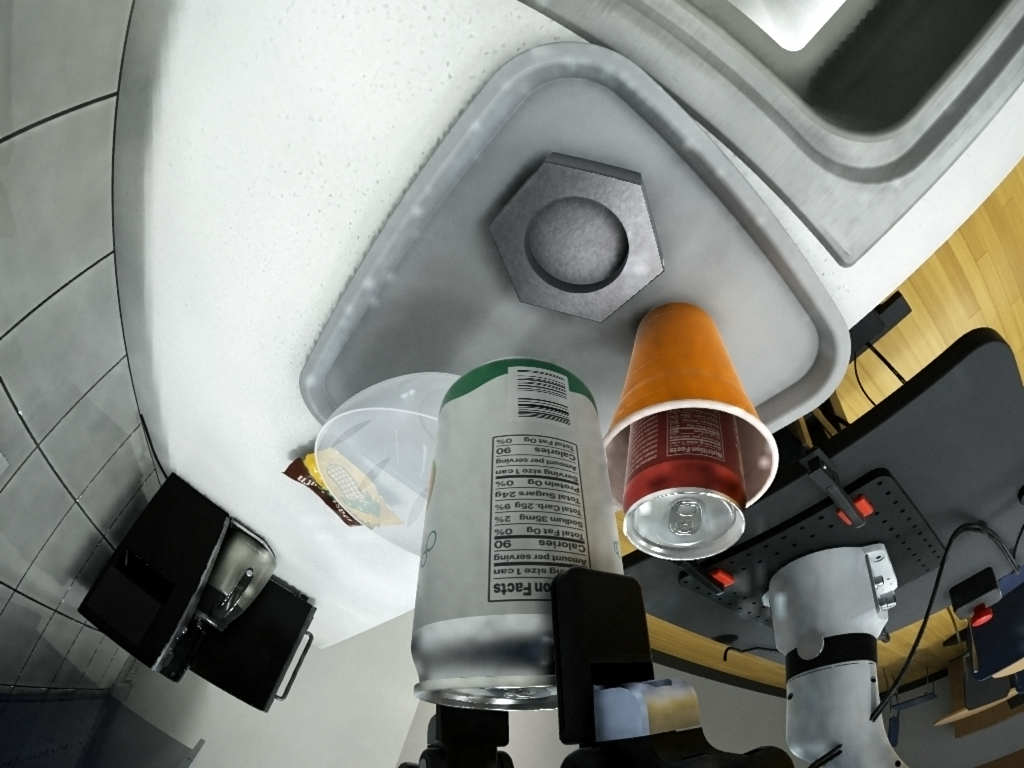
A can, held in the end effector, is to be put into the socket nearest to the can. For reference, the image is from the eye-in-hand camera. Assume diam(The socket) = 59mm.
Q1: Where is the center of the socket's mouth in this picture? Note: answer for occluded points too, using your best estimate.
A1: (575, 246)
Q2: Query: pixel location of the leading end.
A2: (518, 402)
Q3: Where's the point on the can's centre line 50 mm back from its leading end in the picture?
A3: (519, 519)
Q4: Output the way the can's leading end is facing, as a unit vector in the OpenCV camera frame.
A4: [0.00, -0.68, 0.73]
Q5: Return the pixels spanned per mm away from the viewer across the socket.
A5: 1.6
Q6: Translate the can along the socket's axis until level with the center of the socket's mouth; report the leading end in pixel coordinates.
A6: (563, 272)
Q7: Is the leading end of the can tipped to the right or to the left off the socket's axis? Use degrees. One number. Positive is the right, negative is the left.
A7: -14
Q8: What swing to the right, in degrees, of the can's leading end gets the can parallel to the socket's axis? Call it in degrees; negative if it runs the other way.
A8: 14
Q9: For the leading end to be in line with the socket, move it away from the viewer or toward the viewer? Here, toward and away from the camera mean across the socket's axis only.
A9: Toward
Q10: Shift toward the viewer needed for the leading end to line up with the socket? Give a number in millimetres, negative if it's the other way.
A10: 18
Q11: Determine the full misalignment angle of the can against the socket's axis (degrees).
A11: 14 degrees
